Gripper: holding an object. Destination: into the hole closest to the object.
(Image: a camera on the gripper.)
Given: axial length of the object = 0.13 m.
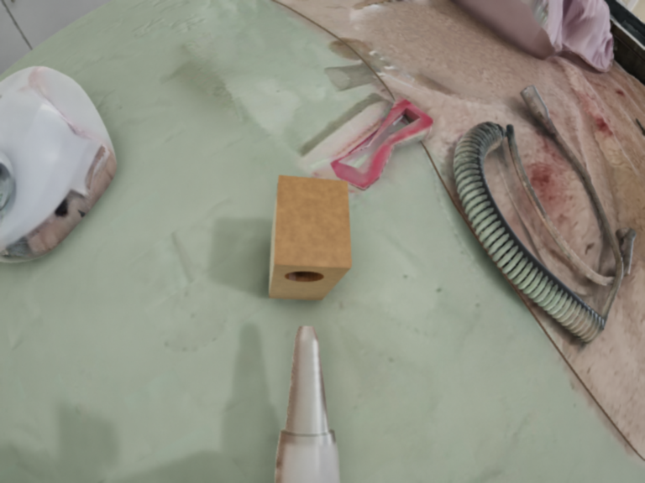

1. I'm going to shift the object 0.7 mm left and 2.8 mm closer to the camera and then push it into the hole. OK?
Yes. It's already straight, so go ahead.
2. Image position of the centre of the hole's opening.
[304, 276]
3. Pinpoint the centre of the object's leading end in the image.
[306, 326]
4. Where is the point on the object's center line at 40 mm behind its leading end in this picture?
[306, 444]
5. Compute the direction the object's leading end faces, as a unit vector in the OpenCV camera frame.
[-0.01, -0.93, 0.37]
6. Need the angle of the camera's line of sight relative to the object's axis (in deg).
83°
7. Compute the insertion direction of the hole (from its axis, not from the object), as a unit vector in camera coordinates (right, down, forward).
[-0.01, -0.93, 0.38]
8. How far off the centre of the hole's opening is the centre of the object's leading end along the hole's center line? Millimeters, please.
16.6 mm
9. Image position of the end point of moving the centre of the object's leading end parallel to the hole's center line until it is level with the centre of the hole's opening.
[306, 279]
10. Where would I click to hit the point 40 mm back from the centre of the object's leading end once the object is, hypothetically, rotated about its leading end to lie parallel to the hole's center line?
[307, 444]
